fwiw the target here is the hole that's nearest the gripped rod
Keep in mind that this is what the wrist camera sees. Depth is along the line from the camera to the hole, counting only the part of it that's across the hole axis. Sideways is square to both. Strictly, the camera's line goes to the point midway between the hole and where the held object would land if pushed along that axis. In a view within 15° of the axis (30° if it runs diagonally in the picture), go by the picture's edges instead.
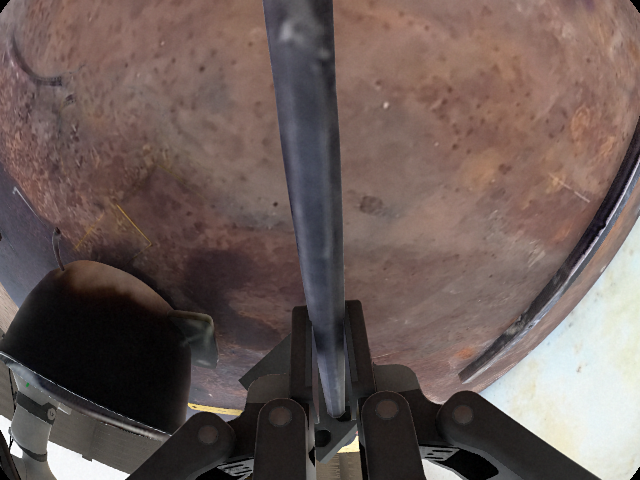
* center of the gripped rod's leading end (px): (336, 410)
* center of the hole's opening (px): (343, 411)
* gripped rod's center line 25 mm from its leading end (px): (335, 400)
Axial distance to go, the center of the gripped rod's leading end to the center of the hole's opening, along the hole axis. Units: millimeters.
Hard to tell from this far: roughly 0 to 22 mm. A closer look would settle it.
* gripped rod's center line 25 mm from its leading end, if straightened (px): (329, 400)
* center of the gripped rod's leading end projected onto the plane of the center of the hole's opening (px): (336, 411)
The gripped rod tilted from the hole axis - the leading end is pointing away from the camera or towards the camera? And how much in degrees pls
3.9 deg away
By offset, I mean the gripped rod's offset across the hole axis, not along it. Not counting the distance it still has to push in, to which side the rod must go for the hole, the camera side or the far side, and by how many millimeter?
To the camera side, 3.2 mm.
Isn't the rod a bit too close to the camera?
No
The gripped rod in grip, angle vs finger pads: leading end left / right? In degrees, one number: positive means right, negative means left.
0.0
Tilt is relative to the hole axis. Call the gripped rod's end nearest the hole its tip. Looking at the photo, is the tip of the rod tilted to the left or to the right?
To the left.
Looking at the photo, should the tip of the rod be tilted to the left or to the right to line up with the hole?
To the right.
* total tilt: 8.1 deg
